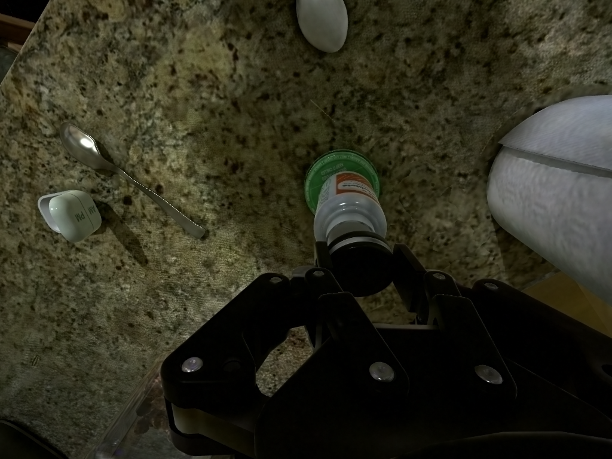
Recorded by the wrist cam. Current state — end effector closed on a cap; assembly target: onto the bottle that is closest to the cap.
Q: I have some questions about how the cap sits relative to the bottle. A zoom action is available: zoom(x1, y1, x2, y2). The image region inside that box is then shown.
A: zoom(290, 190, 400, 300)
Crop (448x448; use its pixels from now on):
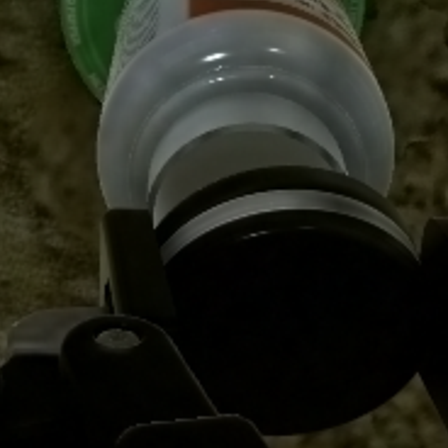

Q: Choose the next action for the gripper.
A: Tilt the cap's tail end 2.1° to the left and 13.7° nearer to the camera, pivoting on its leading end. Shift the cap 2.7 mm to the left and 4.9 mm nearer to the camera. Then slide it straight on.
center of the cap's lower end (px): (275, 273)
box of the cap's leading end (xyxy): [138, 163, 414, 369]
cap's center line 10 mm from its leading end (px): (284, 321)
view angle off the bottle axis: 25.8°
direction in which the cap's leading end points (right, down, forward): [0.02, -0.59, 0.81]
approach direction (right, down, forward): [0.10, -0.39, 0.92]
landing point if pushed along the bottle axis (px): (271, 247)
